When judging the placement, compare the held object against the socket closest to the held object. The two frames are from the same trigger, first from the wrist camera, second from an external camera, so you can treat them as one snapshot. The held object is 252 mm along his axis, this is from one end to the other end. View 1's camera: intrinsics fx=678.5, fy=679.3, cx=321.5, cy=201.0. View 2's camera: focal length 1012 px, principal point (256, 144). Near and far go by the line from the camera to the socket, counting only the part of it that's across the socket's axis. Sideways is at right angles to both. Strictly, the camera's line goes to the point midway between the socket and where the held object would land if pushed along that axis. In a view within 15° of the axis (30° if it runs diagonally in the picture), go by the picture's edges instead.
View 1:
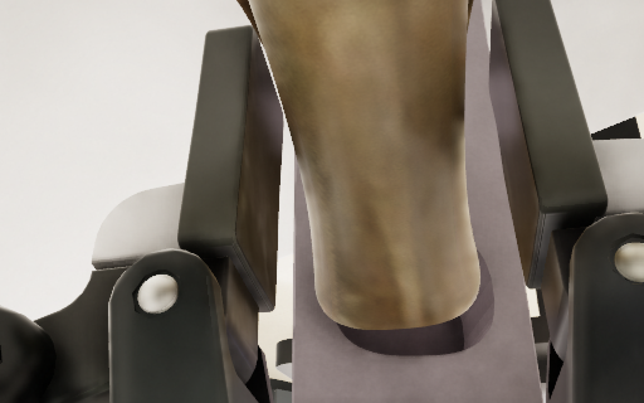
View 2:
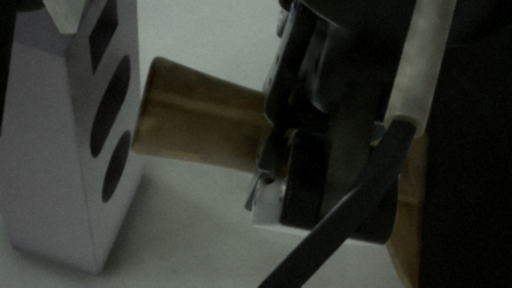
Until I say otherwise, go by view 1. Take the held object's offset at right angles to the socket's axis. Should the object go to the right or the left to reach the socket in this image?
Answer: The right
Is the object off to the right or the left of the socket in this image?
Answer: The left
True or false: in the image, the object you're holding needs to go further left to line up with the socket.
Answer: False
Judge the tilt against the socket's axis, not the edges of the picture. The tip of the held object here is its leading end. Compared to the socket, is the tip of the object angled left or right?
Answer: Right.
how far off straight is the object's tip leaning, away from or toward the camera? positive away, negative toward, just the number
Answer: -6°
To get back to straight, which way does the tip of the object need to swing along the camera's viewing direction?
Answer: Away from the camera
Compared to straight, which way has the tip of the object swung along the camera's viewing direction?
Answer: Toward the camera
